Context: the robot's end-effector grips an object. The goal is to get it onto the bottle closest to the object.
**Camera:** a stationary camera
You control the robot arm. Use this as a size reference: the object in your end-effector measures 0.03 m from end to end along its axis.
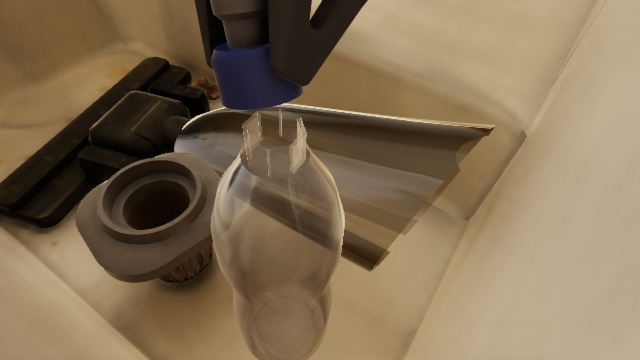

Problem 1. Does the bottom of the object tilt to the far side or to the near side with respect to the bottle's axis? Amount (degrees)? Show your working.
If it were straight, the object would be seen about 54° from end-on
It's seen about 74° from end-on
Its rear end leans 74 - 54 = 20° to the far side, so its bottom points to the near side
Final answer: near side, 20 degrees
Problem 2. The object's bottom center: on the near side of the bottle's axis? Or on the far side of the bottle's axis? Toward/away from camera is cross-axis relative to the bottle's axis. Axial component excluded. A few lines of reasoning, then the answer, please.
Bottom at (262, 95), bottle at (274, 128)
Gap along the axis ≈ 7.9 mm
Pushed straight on, it lands at (264, 114)
Its miss has a component of 14.7 px to the far side
Scale that way ≈ 1.99 px/mm
Offset = 14.7 / 1.99 = 7.4 mm
Final answer: far side
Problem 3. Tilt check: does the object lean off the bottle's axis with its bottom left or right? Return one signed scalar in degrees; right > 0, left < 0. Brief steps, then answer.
Bottom at (262, 95)
20 mm back along its center line: (249, 28)
If it were straight, that would be at (258, 35)
The difference has a component of 8.5 px left
At about 3.56 px/mm, that's 8.5 / 3.56 = 2.4 mm
Its rear end leans asin(2.4 / 20) = 7° that way, so its bottom points right
Final answer: 7
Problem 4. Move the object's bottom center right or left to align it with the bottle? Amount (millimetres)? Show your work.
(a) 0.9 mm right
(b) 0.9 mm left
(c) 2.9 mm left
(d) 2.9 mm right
Bottom at (262, 95), bottle at (274, 128)
Gap along the axis ≈ 7.9 mm
Pushed straight on, it lands at (264, 114)
Its miss has a component of 8.7 px left
Scale that way ≈ 3.05 px/mm
Offset = 8.7 / 3.05 = 2.9 mm
Final answer: d
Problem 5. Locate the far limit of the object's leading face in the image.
(264, 83)
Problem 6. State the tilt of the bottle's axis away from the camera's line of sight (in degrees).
48 degrees
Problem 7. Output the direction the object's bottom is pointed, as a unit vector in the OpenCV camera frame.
[0.11, 0.85, 0.51]
